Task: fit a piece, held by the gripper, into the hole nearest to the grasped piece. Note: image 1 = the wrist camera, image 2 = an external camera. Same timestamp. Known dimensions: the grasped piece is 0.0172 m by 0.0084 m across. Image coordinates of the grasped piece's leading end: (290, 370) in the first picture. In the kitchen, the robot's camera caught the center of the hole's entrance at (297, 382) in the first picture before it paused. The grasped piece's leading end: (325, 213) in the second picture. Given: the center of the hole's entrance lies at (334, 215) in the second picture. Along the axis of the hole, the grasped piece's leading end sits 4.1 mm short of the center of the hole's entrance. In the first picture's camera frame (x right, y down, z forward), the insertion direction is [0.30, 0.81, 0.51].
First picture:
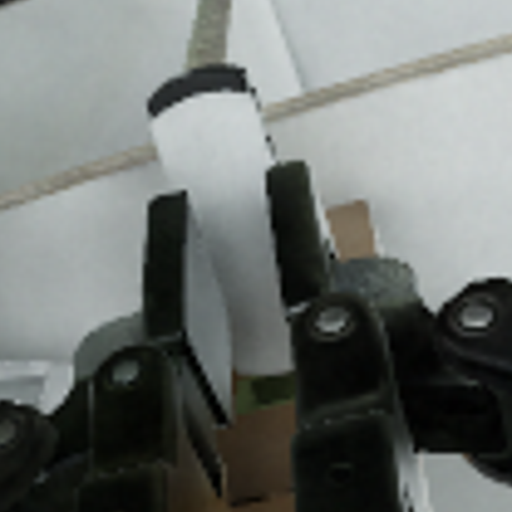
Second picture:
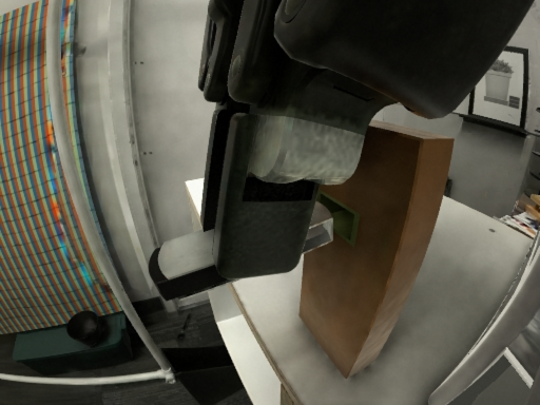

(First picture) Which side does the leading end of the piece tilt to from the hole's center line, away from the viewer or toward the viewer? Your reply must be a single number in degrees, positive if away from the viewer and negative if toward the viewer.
-7
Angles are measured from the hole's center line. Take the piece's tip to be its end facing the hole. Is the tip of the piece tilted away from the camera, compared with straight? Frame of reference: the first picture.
No
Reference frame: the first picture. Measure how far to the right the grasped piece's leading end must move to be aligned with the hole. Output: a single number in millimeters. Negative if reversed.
0.4
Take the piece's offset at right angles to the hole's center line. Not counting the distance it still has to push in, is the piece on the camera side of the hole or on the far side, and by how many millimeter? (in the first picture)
On the camera side, 1.8 mm.
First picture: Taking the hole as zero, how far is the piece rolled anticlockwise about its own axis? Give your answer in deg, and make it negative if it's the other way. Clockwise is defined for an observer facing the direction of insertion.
0
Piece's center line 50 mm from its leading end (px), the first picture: (203, 105)
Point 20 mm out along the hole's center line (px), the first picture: (265, 289)
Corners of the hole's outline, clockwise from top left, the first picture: (249, 380), (345, 357), (347, 384), (248, 409)
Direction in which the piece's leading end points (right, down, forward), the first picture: [0.30, 0.87, 0.40]
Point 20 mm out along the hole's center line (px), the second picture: (281, 229)
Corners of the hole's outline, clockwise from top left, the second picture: (320, 193), (354, 214), (350, 240), (318, 216)
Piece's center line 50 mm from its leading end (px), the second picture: (171, 269)
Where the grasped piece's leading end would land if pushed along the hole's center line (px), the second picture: (335, 210)
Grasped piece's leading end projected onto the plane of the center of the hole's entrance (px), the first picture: (296, 388)
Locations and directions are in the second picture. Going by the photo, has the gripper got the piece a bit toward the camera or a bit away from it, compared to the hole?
A bit toward the camera, 1.1 mm.
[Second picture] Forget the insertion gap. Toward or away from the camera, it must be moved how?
Away from the camera
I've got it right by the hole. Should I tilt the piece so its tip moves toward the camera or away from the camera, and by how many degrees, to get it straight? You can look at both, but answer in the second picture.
Tip away from the camera, 4°
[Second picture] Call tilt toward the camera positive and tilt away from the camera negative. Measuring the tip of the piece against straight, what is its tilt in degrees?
+4°
